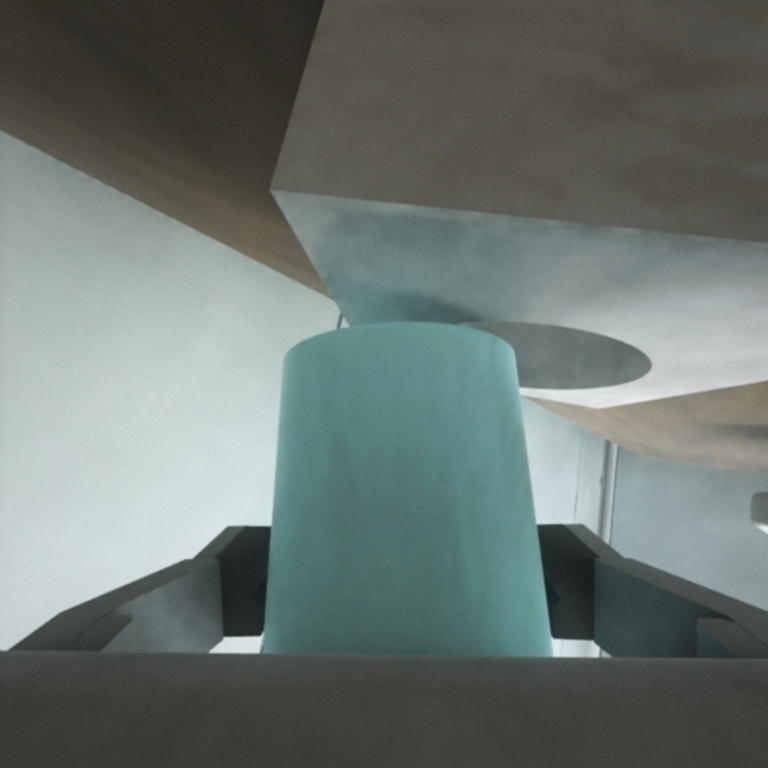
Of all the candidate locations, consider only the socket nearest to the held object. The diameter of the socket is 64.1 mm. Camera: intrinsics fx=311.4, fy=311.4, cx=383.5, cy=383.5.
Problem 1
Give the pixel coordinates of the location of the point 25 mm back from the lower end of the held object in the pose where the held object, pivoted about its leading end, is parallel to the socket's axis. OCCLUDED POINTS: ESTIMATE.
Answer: (380, 455)
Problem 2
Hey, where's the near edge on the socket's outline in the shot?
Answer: (546, 324)
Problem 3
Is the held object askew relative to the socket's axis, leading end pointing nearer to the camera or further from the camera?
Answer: further
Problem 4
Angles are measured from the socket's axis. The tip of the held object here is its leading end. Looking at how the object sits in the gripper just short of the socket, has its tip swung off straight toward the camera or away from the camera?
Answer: Its tip has swung 3° away from the camera.
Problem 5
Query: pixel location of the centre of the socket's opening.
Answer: (511, 364)
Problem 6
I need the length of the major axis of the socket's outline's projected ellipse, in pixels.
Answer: 245
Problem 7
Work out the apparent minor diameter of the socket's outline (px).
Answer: 65
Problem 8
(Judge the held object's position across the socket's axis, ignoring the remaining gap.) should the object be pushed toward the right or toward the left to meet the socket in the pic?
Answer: toward the right
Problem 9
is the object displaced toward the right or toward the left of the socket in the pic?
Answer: toward the left
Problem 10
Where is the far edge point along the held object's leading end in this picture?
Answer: (408, 393)
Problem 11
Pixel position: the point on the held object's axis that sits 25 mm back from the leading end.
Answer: (399, 457)
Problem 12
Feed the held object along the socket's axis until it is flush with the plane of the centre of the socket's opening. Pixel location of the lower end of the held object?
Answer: (403, 340)
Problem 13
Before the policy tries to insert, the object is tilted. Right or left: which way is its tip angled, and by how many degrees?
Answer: Left, 13 degrees
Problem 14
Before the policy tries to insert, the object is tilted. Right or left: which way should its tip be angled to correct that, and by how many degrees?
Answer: Right, 13 degrees
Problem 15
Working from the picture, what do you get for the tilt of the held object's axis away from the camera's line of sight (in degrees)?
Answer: 73
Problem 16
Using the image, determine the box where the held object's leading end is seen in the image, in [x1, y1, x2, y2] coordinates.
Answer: [283, 320, 514, 393]
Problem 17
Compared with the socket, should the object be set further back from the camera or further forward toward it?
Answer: Further back
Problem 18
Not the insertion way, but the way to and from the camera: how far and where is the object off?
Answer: 8.9 mm too close to the camera
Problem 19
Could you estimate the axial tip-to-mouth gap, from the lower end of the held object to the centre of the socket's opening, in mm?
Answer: 9.1
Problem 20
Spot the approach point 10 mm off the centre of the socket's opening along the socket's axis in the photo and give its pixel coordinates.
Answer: (507, 396)
